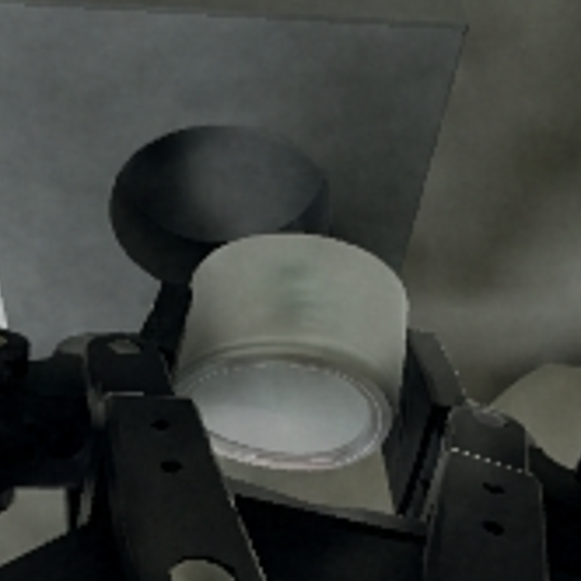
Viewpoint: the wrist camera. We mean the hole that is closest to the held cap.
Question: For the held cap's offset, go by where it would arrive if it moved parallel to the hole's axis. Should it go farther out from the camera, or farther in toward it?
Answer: Farther in toward the camera, 12 mm.
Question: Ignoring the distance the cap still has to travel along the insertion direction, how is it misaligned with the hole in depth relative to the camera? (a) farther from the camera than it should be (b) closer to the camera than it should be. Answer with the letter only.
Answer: a
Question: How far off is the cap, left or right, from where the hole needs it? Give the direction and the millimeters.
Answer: 15 mm right
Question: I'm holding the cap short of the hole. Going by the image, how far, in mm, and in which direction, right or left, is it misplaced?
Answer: 15 mm, right
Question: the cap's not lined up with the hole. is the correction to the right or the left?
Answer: to the left
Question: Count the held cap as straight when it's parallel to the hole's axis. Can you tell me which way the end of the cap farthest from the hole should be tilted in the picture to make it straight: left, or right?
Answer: Right
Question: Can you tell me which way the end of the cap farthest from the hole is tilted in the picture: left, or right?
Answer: Left
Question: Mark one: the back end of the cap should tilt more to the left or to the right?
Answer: right
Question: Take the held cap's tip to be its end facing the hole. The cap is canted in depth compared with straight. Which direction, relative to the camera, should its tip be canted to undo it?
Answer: Away from the camera
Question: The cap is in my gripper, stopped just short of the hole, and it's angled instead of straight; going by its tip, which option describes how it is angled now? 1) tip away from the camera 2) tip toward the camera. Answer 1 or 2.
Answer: 2
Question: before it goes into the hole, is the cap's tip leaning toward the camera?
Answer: yes
